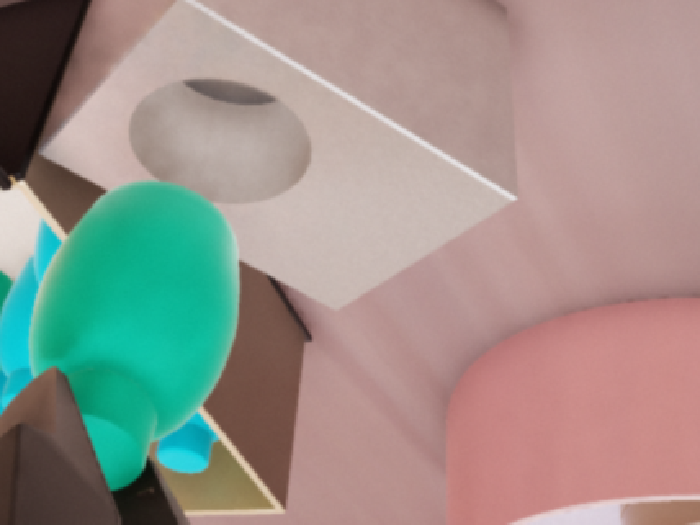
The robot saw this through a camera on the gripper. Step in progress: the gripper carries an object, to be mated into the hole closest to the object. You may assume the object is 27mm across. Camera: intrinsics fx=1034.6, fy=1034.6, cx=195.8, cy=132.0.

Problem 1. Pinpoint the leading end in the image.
(161, 241)
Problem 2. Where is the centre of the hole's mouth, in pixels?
(219, 145)
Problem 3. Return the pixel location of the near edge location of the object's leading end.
(175, 178)
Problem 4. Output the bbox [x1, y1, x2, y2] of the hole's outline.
[129, 78, 311, 204]
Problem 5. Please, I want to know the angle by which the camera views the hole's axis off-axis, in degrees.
48°
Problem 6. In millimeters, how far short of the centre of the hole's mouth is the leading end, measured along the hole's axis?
23.4 mm
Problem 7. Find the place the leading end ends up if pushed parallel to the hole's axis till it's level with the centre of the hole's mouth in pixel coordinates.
(188, 127)
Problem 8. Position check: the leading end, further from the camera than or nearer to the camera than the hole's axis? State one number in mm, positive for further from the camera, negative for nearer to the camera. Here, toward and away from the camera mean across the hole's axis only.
-2.7
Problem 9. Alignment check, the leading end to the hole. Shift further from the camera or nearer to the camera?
further
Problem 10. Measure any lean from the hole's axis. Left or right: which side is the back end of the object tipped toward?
Left
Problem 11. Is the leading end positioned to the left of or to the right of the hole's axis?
left
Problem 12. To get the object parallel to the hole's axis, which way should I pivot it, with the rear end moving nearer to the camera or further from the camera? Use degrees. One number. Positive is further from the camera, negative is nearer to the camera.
15
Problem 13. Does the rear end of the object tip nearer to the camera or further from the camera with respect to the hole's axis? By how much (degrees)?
nearer, 15°
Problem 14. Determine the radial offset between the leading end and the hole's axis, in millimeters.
6.2 mm
